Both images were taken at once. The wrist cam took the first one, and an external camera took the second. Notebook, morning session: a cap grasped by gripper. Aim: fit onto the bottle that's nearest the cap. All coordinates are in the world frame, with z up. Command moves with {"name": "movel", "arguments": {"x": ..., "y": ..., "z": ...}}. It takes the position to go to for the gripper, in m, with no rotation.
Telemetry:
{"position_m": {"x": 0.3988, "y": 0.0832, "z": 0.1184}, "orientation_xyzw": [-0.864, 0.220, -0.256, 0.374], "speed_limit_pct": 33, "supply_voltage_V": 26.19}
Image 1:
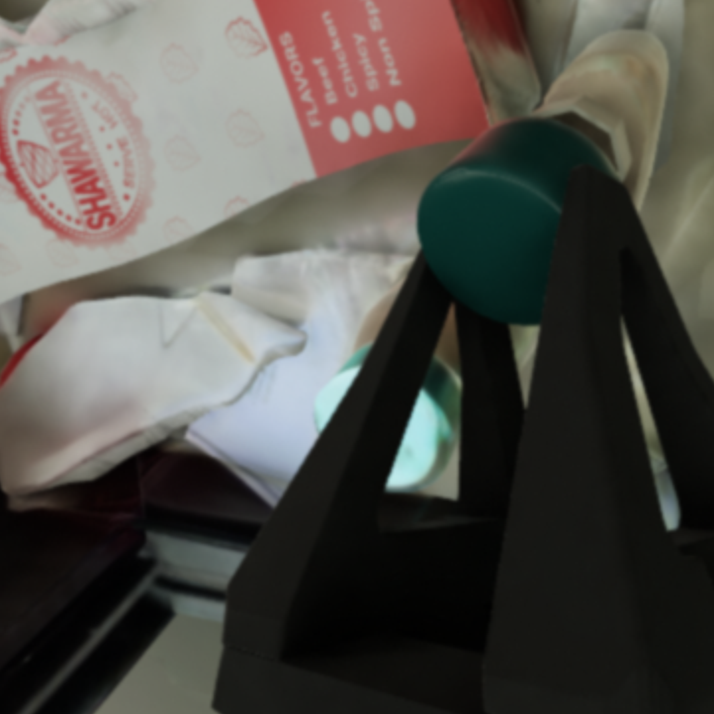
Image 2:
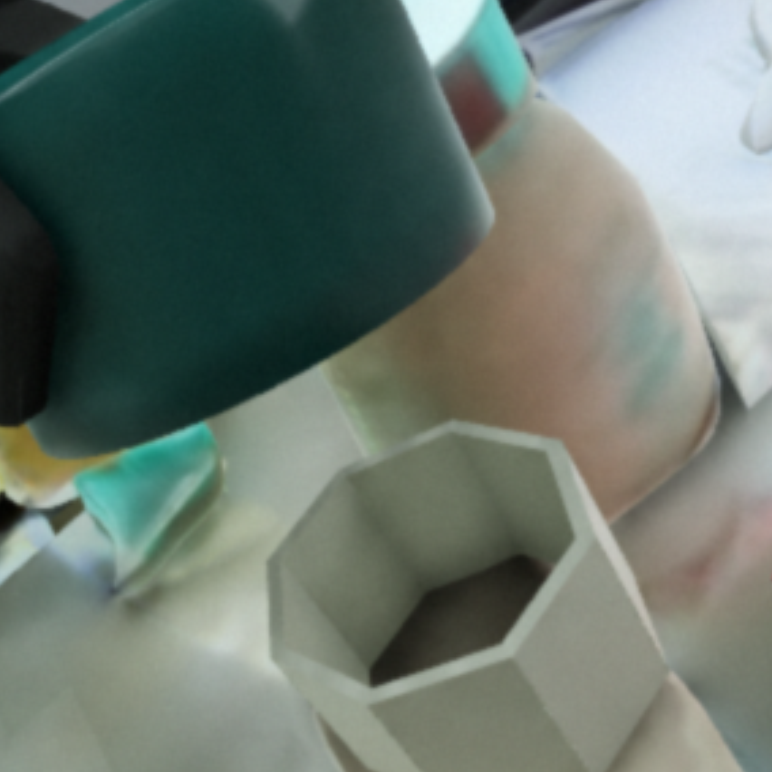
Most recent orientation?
[-0.864, 0.220, -0.256, 0.374]
